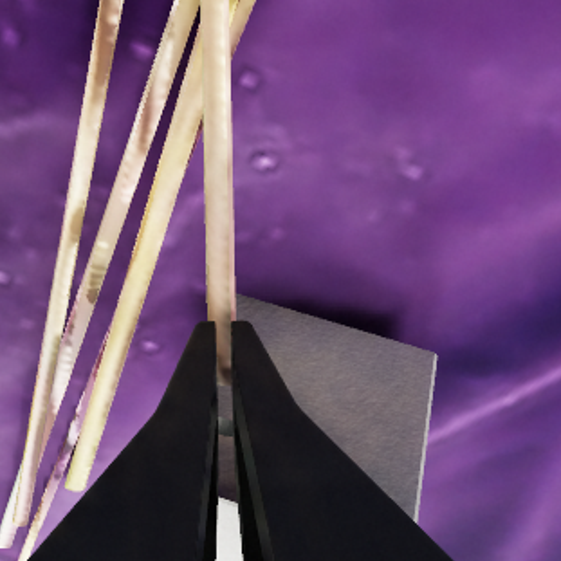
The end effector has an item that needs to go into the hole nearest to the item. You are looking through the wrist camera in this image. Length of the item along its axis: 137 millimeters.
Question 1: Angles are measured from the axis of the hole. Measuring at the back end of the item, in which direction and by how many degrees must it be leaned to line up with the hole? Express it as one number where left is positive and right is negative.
-11.4°
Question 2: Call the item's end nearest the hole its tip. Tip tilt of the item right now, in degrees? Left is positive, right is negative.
-11.4°
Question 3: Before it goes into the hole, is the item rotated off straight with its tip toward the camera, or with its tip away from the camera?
It's rotated with its tip toward the camera.
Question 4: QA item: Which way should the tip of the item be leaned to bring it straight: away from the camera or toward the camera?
The tip should be leaned 1.7° away from the camera.
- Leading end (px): (222, 380)
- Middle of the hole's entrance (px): (223, 426)
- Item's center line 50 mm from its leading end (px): (217, 130)
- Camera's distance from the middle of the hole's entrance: 19.5 cm
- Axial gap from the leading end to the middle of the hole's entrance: 11.6 mm
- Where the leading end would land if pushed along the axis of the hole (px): (211, 424)
